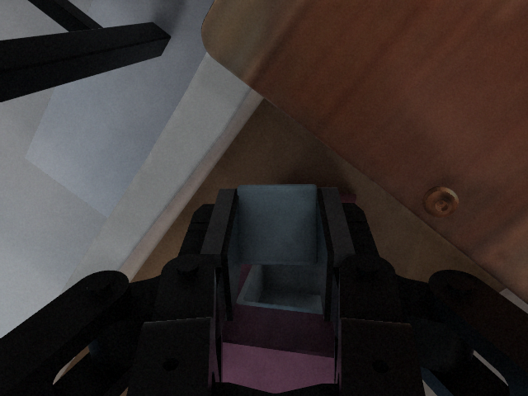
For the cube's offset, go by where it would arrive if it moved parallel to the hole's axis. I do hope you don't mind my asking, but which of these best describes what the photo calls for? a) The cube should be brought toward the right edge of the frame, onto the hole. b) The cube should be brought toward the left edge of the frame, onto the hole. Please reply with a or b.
a

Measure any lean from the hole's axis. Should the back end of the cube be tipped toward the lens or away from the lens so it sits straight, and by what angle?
Toward the lens, 24°

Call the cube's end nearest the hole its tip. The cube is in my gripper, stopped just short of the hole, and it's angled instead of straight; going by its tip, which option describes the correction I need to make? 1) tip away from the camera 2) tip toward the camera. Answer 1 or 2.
1
